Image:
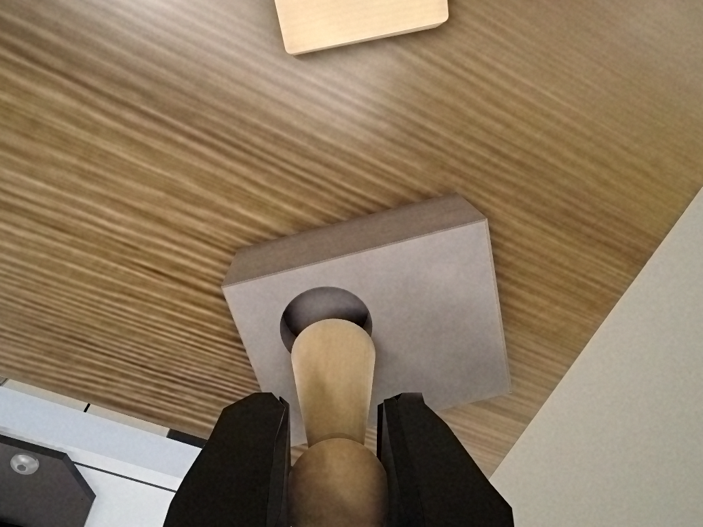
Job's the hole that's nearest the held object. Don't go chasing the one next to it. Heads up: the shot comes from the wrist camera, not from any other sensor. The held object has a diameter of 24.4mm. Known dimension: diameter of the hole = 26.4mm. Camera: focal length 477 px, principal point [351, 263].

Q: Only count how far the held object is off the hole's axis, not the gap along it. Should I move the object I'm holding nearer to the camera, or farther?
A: I should move it nearer.

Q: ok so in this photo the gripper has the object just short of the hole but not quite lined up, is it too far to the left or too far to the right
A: too far to the right
